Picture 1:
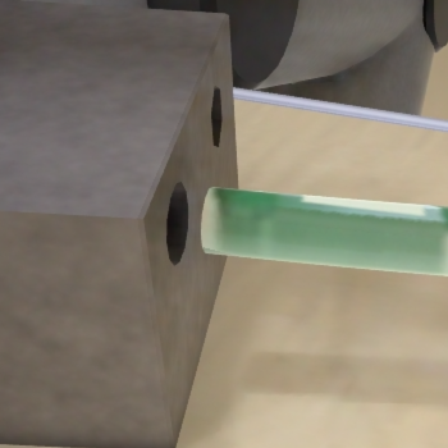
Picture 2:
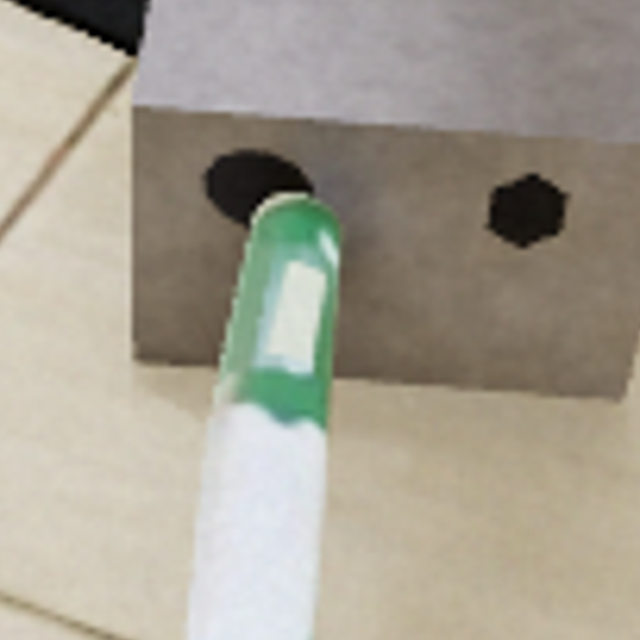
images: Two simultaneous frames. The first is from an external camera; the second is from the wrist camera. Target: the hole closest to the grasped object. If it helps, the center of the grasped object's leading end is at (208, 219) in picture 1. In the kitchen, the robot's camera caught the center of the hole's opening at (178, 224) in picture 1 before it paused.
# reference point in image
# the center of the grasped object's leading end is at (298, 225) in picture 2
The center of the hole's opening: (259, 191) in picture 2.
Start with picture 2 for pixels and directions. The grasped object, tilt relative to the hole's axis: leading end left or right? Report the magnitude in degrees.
Right, 1°
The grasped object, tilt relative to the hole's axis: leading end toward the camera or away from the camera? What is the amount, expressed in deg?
Toward, 1°
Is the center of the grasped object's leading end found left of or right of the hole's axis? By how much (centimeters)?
Right, 0.52 cm
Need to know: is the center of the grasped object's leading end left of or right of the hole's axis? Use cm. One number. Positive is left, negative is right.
-0.52
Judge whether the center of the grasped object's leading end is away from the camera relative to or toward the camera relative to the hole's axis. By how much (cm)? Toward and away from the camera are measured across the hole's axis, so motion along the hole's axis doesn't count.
Away, 0.20 cm
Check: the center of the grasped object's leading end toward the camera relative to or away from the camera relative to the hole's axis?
Away
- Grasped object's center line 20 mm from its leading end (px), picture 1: (351, 231)
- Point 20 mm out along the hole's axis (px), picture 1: (328, 232)
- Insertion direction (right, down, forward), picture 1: [-1.00, -0.05, -0.03]
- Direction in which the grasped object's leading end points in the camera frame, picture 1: [-1.00, -0.08, -0.03]
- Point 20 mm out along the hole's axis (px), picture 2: (247, 292)
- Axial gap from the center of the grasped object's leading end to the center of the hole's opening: 0.30 cm
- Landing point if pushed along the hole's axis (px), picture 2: (299, 210)
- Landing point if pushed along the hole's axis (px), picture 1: (186, 218)
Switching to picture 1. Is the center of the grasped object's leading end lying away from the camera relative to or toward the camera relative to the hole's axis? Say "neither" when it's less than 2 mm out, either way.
Away
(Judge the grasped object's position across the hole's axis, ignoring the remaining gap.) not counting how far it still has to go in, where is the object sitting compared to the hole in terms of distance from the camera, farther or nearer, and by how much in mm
farther, 5.5 mm
